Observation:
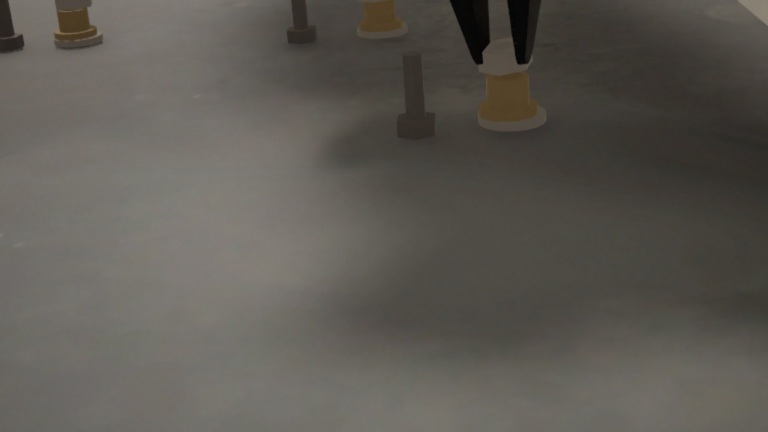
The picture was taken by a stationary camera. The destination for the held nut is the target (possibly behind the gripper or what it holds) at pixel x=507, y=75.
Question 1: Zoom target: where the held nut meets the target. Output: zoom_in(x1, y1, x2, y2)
zoom_in(460, 0, 560, 100)
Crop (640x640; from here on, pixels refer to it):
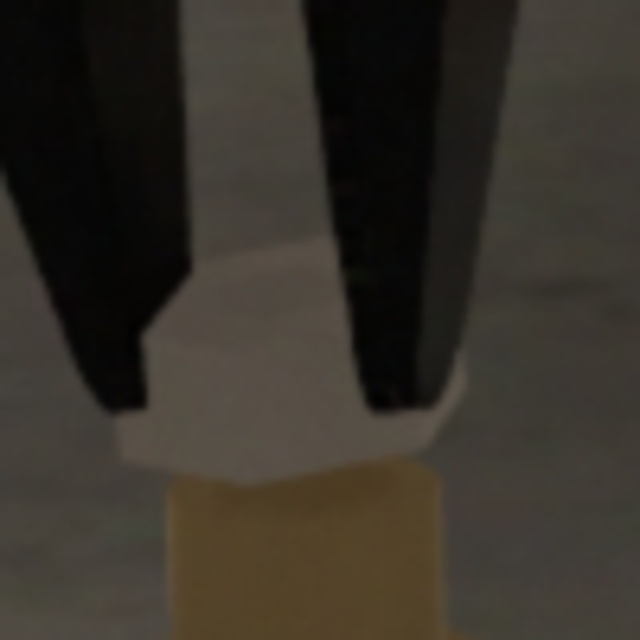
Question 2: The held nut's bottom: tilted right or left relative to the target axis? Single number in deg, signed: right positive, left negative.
4.7
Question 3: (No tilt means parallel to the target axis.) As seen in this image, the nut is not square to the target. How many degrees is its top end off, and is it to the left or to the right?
4.7 degrees, to the left
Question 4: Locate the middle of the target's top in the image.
[303, 484]
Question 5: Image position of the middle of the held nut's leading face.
[293, 425]
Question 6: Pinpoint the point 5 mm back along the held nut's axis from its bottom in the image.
[278, 292]
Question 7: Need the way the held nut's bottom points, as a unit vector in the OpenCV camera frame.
[0.15, 0.90, 0.41]
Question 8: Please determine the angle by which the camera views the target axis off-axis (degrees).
74.8
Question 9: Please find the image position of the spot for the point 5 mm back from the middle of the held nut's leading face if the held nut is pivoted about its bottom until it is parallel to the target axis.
[289, 289]
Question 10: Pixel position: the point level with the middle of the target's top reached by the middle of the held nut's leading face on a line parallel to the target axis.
[295, 482]
